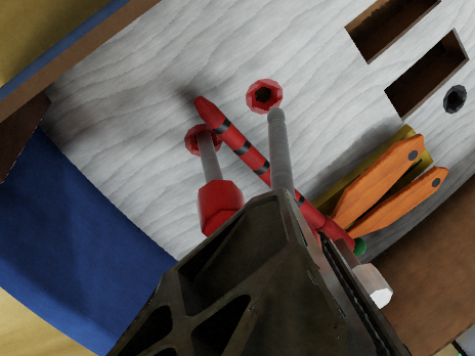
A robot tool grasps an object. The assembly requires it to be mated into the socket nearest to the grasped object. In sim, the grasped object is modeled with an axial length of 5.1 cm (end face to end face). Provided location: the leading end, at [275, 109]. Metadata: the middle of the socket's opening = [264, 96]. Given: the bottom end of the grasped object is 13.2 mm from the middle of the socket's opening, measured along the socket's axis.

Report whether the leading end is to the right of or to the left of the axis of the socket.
Left

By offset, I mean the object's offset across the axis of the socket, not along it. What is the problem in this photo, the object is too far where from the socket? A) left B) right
A

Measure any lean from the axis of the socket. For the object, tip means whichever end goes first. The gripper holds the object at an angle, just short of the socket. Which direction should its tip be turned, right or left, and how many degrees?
Left, 12 degrees

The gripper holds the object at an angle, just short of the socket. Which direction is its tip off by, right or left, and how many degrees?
Right, 12 degrees

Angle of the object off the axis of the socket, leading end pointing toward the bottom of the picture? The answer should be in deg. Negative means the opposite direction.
-8

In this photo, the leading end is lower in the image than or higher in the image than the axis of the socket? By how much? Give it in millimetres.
Higher, 1.9 mm

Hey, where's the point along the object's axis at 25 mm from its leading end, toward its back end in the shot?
[281, 177]

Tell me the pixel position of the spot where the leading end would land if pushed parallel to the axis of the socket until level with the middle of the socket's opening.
[262, 90]

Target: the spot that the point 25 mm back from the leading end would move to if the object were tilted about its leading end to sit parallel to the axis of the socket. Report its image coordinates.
[311, 159]
